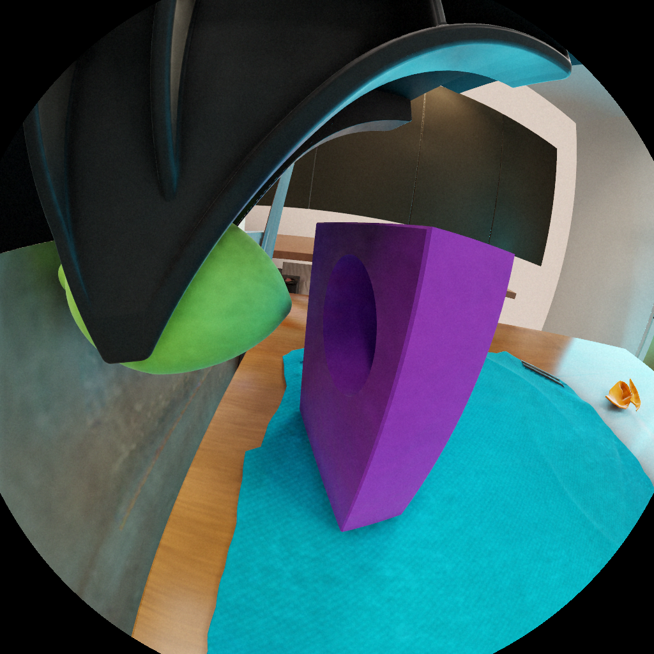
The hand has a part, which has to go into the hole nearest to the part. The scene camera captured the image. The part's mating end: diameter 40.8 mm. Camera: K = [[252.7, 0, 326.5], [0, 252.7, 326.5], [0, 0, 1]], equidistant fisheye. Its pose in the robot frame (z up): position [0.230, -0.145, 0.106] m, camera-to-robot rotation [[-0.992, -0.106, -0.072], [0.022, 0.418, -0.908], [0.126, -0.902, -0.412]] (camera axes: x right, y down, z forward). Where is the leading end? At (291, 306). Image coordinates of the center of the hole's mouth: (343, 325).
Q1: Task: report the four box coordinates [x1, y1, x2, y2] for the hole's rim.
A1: [323, 254, 376, 395]
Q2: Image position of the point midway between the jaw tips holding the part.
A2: (160, 314)
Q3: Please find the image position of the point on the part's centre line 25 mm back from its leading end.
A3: (205, 292)
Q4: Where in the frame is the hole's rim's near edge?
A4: (376, 328)
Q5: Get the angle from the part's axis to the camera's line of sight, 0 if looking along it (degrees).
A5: 78
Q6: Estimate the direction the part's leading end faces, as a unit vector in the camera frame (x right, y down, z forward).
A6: [0.92, 0.14, 0.36]
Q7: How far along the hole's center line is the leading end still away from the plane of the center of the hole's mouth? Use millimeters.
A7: 15.0 mm
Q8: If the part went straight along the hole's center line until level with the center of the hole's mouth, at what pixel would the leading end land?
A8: (340, 307)
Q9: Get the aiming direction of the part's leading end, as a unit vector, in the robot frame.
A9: [-0.96, -0.25, -0.16]
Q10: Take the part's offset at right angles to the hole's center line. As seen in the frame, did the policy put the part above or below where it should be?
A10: Above
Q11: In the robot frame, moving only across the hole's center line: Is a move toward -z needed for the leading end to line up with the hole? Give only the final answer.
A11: yes
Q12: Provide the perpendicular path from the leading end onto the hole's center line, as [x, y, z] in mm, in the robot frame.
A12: [-1.0, 3.8, -4.0]
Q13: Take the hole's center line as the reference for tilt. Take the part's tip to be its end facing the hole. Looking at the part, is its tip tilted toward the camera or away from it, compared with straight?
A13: away
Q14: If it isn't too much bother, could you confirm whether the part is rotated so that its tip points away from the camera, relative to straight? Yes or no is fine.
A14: Yes
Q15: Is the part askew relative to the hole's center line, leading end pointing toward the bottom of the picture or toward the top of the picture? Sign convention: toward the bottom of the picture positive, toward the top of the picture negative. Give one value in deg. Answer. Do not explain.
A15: +9
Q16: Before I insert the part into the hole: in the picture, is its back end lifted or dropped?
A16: Lifted
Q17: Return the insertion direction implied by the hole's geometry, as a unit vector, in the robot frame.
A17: [-0.97, -0.25, 0.00]
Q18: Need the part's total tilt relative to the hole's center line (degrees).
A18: 9
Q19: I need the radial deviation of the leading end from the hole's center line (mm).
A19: 5.6
